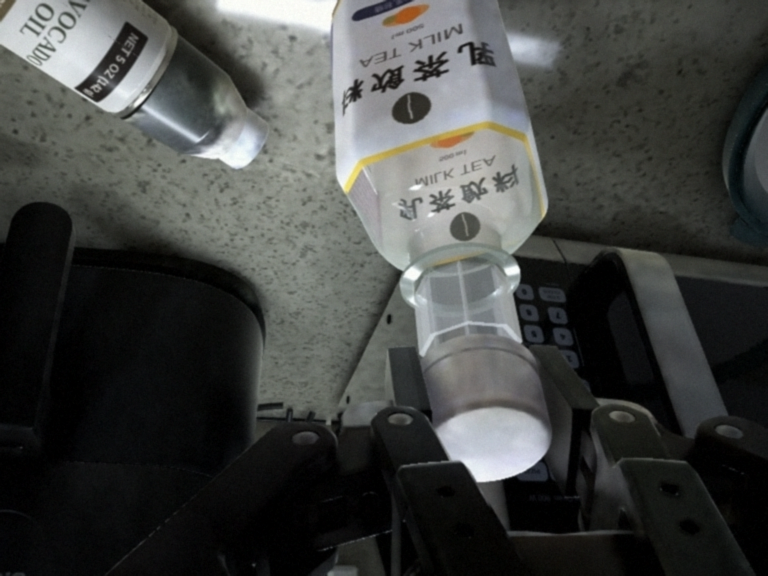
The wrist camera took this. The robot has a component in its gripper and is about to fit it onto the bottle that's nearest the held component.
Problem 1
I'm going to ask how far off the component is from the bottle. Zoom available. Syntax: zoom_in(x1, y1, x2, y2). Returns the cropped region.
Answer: zoom_in(340, 250, 580, 490)
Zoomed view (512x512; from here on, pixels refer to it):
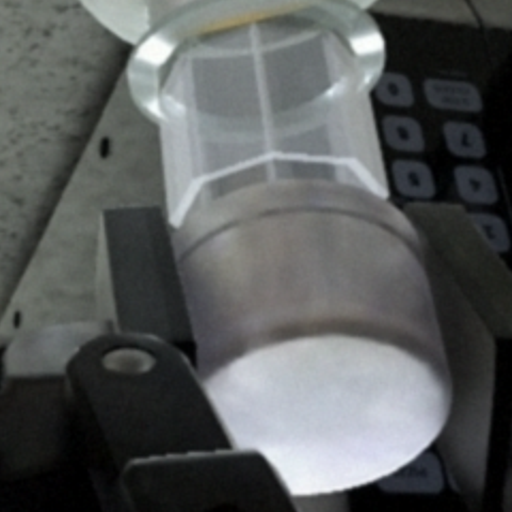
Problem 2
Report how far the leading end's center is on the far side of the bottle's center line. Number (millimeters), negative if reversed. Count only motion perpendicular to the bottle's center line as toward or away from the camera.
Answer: 3.4
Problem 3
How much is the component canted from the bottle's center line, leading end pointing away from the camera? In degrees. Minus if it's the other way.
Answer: 13
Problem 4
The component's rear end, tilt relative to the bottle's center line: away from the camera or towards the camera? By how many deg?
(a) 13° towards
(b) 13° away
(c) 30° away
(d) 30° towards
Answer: a
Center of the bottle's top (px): [278, 209]
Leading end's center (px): [287, 267]
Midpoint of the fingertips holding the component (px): [276, 277]
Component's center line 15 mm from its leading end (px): [304, 369]
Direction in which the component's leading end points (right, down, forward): [-0.03, -0.67, 0.74]
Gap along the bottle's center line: 6.2 mm
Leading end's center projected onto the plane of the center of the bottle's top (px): [280, 222]
